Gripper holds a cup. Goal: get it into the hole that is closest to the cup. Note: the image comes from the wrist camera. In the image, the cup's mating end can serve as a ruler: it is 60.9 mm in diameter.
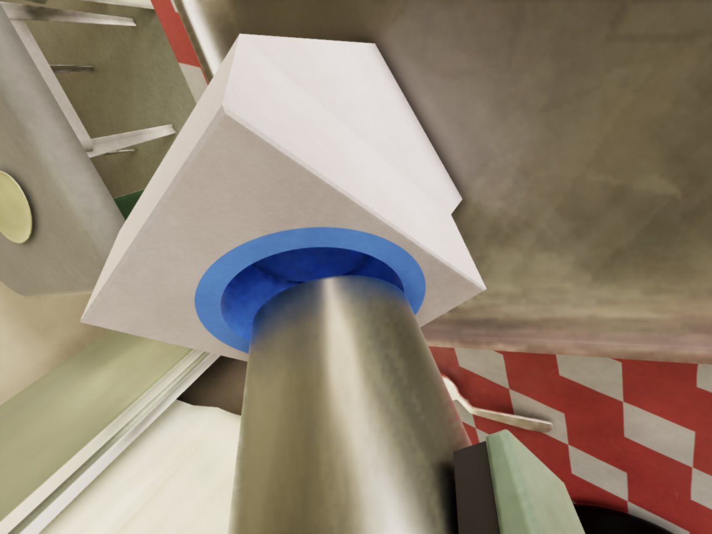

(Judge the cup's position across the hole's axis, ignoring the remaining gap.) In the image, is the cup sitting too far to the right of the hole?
Yes
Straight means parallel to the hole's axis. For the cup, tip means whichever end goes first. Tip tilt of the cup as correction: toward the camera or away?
As correction, the tip should be tilted 2.3° away from the camera.
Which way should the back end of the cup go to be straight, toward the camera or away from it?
Toward the camera, by 2.3°.
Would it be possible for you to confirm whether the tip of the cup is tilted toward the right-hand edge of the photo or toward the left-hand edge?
It is tilted toward the left-hand edge.
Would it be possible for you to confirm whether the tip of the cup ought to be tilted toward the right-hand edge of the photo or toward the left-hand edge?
It ought to be tilted toward the right-hand edge.
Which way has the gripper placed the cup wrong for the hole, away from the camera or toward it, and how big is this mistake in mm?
Away from the camera, 2.4 mm.
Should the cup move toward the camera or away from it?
toward
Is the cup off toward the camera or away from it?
away
